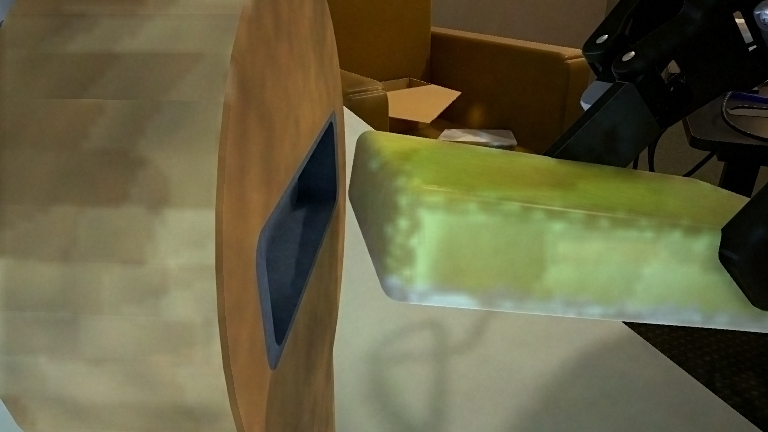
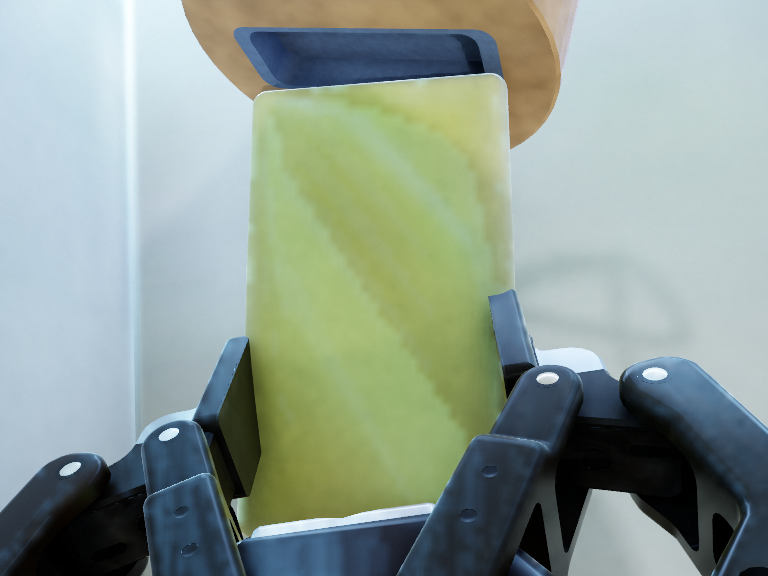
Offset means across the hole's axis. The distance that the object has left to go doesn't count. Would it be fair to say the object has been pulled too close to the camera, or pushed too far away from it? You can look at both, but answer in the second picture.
pulled
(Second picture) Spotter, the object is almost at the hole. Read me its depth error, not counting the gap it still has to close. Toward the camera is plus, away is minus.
+4.2 mm
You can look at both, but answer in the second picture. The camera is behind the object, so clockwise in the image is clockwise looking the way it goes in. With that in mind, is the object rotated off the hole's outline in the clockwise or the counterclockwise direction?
It's rotated off in the clockwise direction.
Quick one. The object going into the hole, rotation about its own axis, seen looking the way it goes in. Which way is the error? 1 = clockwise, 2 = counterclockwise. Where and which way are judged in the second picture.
1
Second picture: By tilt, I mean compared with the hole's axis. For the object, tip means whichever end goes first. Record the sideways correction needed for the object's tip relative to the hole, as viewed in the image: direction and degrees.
Right, 17°
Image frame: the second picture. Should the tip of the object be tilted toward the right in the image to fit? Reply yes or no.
yes
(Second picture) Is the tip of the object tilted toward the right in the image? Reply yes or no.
no
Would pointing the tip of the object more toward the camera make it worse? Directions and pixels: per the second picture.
Yes
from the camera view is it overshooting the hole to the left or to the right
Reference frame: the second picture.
to the right
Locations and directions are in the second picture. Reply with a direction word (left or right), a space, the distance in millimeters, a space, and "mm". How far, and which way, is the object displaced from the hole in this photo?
right 6.9 mm
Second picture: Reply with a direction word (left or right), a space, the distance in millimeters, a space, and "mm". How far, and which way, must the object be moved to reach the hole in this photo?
left 6.9 mm
